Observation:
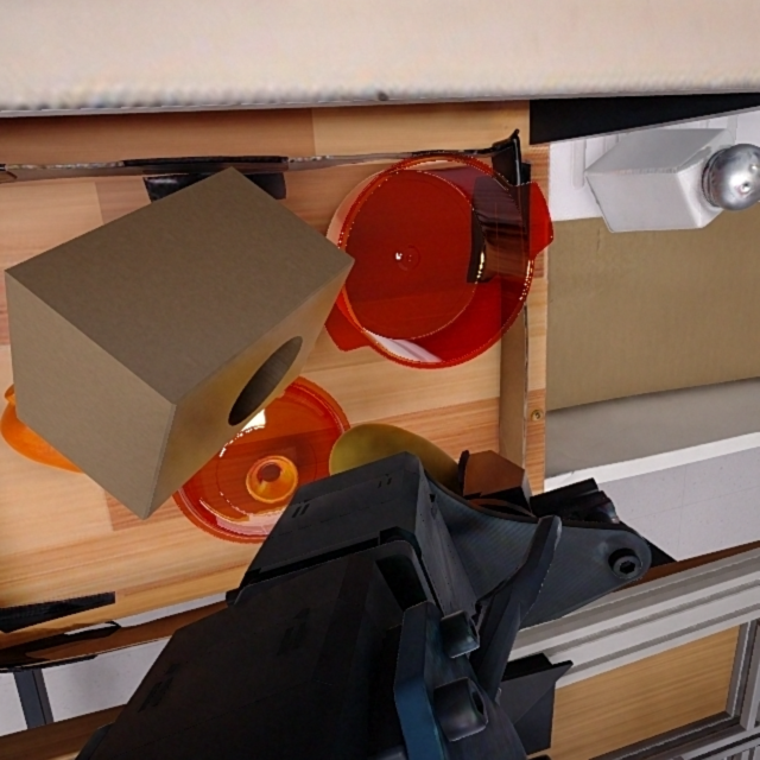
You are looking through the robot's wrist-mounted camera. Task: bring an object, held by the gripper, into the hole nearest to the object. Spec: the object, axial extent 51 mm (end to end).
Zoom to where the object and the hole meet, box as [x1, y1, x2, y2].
[140, 270, 390, 520]
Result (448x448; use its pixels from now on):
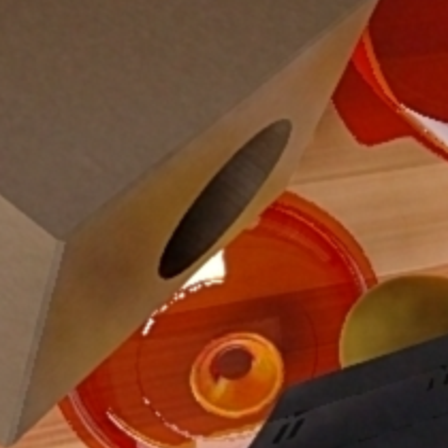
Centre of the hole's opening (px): (225, 200)
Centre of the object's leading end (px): (355, 303)
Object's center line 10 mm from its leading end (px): (403, 340)
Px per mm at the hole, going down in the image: 5.9
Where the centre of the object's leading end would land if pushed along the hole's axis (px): (219, 198)
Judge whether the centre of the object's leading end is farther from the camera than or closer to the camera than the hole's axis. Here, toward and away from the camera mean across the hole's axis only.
Closer
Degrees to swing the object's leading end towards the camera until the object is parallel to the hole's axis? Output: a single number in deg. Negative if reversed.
-10
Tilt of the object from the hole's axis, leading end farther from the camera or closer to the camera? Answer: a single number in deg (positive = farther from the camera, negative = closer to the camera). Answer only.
-10
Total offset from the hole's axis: 4.7 mm
